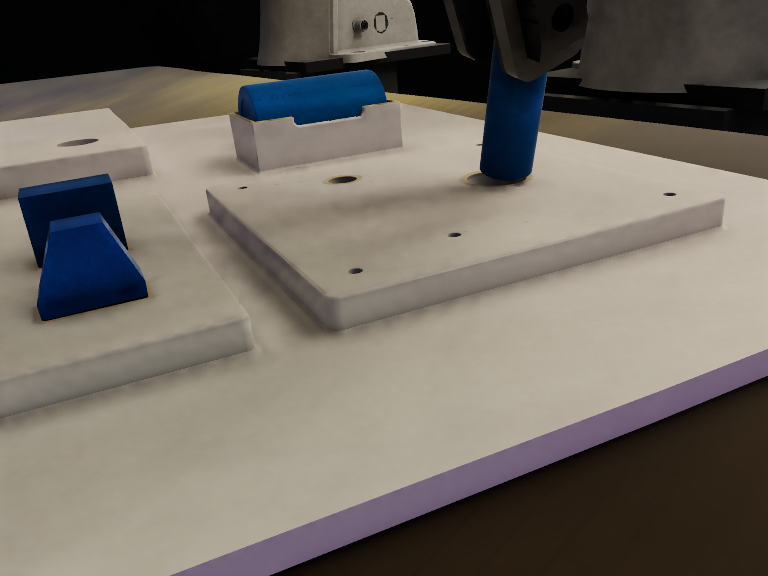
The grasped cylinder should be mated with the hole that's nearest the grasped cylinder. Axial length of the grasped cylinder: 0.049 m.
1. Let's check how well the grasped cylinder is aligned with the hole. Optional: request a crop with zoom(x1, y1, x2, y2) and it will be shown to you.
zoom(420, 70, 600, 250)
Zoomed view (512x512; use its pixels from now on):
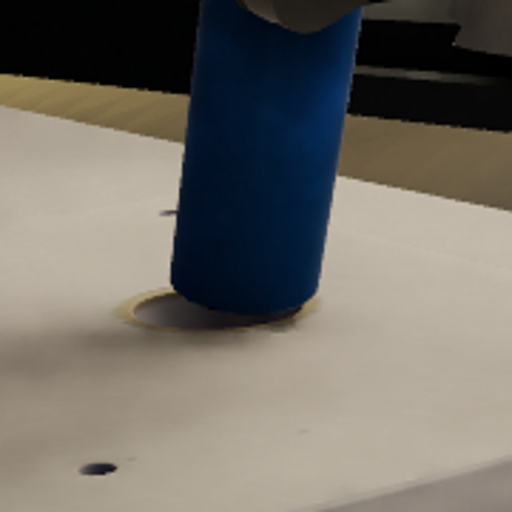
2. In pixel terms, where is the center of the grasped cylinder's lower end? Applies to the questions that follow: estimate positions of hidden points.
[242, 287]
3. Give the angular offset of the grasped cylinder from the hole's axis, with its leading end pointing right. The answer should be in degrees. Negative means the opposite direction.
-7
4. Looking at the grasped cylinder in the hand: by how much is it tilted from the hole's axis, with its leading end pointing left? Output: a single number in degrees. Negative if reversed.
7
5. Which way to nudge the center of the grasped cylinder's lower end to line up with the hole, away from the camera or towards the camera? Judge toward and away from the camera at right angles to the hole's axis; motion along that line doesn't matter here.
away
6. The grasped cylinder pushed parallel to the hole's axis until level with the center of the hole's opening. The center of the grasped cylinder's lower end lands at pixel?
[243, 313]
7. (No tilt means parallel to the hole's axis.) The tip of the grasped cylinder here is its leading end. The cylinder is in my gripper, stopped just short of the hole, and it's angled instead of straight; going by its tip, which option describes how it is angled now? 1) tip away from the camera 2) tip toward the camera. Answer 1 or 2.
1
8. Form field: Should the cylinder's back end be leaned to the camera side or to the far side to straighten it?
The back end should be leaned 9° to the far side.
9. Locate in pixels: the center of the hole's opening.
[216, 306]
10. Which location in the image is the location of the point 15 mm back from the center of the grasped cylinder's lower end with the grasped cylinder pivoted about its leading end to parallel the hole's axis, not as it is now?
[241, 142]
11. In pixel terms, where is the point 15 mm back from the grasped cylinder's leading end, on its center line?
[261, 149]
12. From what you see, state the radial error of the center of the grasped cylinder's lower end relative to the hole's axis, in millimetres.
4.4
